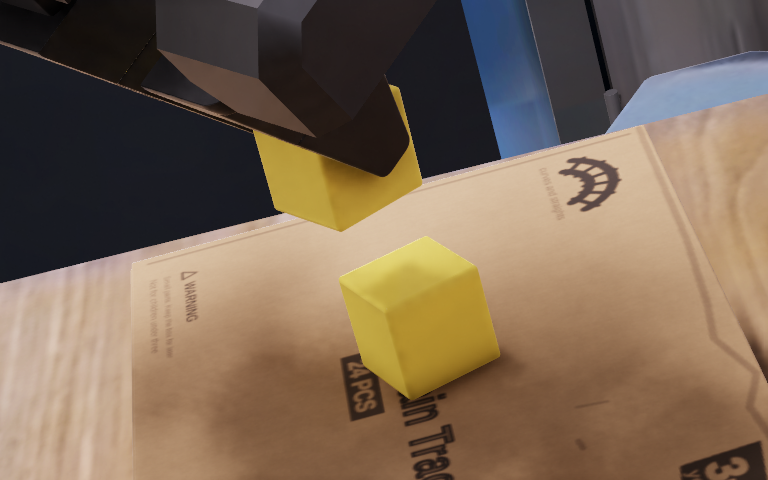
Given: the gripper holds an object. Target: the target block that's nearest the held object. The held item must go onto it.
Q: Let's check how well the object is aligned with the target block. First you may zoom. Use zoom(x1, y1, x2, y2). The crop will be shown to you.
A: zoom(180, 70, 560, 450)
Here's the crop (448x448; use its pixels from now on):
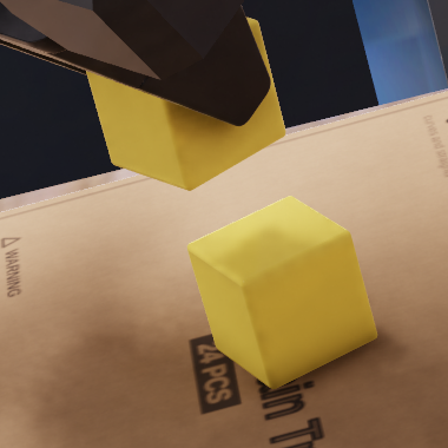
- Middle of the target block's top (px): (266,237)
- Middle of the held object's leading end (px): (199,151)
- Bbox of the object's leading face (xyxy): [110, 110, 289, 193]
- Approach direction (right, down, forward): [0.24, 0.87, 0.43]
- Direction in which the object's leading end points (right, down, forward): [0.23, 0.87, 0.44]
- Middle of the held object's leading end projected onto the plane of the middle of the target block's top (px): (230,259)
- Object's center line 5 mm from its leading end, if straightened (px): (193,128)

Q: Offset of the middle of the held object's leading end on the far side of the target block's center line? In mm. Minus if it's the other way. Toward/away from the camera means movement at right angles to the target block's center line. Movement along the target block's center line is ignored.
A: -5.0

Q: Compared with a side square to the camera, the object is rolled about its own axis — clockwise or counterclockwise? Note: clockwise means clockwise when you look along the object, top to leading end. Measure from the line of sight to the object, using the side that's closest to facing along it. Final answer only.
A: Counterclockwise

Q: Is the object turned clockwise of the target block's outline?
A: No.

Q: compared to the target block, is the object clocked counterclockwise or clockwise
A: counterclockwise

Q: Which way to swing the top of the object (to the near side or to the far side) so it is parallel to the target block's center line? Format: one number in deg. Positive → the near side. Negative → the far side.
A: 0.0
